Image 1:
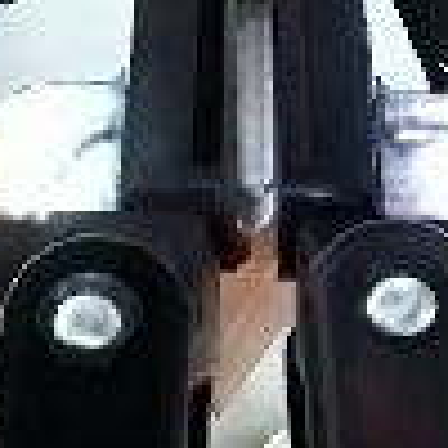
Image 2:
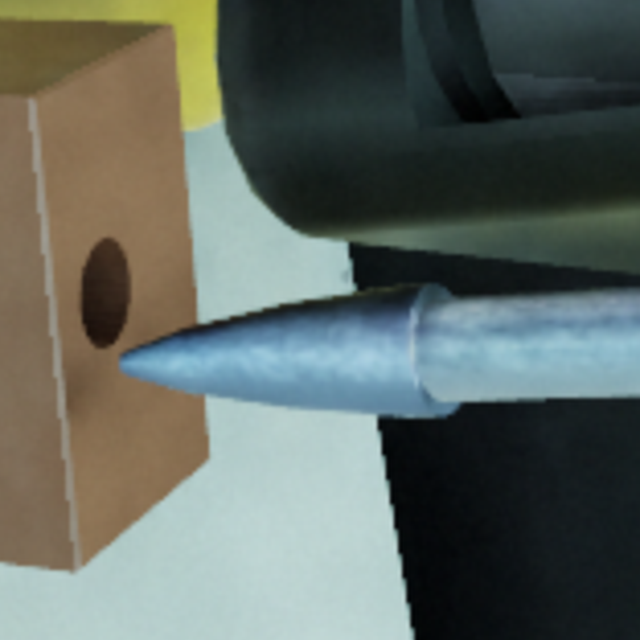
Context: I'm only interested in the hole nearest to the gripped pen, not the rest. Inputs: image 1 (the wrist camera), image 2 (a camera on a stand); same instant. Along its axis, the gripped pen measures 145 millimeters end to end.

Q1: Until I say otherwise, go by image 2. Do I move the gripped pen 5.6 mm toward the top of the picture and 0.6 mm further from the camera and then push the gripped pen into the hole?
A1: No. Tilt the gripped pen's tail end 6° toward the bottom of the picture and 9° further from the camera, pivoting on its leading end. Then make that move, and push it straight in.
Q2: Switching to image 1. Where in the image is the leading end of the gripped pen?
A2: (254, 227)
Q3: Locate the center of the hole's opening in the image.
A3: (228, 247)
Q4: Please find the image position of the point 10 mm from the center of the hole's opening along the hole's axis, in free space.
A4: (226, 220)
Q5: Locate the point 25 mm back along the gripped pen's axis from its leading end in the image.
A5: (253, 178)
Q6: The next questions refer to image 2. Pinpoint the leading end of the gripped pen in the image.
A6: (126, 363)
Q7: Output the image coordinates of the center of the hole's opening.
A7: (105, 293)
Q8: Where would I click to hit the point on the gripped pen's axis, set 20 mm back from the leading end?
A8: (333, 353)
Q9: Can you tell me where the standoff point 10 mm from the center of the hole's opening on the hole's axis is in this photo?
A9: (214, 301)
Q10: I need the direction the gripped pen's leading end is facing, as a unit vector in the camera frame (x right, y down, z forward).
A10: [-0.82, 0.06, 0.57]
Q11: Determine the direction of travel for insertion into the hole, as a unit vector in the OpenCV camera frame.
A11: [-0.90, -0.06, 0.44]
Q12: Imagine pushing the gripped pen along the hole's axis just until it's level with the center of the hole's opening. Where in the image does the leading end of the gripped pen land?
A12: (96, 360)
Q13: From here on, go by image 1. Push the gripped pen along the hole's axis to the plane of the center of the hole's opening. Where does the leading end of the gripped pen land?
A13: (254, 234)
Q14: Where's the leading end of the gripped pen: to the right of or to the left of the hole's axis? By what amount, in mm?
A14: Right, 5.0 mm
